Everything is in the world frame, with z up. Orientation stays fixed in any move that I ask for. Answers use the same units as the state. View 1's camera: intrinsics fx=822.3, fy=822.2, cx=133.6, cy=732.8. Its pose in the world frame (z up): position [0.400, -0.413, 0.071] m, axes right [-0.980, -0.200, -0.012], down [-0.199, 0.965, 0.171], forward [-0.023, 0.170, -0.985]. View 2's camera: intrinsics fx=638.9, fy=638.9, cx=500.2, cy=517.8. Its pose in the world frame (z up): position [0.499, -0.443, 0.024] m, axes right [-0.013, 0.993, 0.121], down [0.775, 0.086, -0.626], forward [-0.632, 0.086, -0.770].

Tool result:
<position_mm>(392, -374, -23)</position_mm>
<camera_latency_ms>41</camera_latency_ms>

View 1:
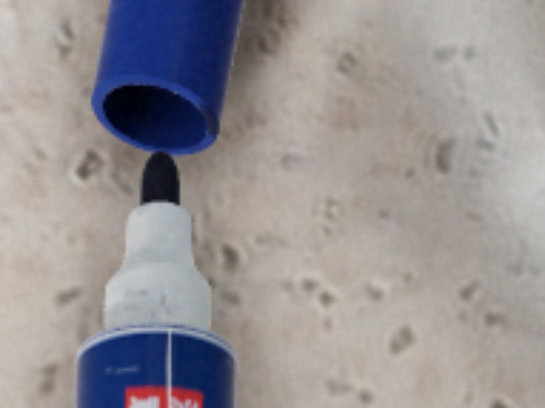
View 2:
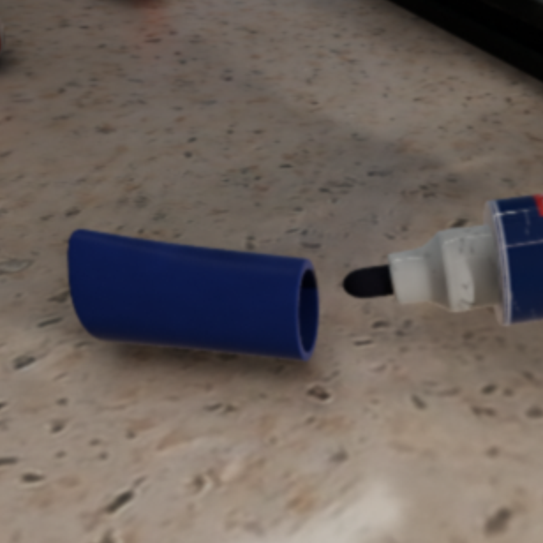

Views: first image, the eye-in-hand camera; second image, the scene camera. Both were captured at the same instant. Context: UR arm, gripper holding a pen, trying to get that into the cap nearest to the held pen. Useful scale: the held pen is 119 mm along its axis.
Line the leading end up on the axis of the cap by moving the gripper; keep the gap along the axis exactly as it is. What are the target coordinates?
(394, -374, -27)
